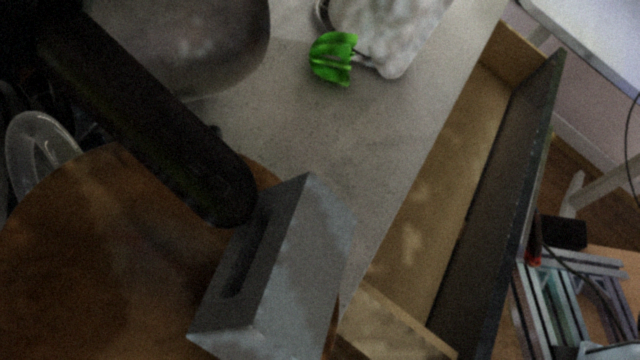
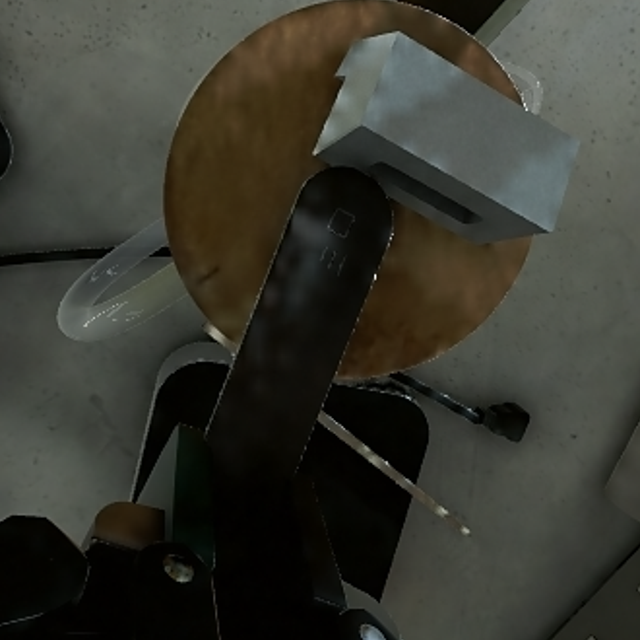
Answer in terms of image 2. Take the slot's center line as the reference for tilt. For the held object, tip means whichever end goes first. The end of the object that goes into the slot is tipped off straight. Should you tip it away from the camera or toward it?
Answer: toward

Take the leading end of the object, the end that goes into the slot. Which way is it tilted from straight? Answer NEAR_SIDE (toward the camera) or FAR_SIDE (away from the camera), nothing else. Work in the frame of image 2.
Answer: FAR_SIDE

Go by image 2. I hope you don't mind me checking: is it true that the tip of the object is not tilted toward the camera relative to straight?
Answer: Yes

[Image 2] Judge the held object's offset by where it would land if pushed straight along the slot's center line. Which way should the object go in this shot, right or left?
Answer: It should go right.

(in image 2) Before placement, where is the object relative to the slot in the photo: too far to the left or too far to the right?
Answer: It's too far to the left.
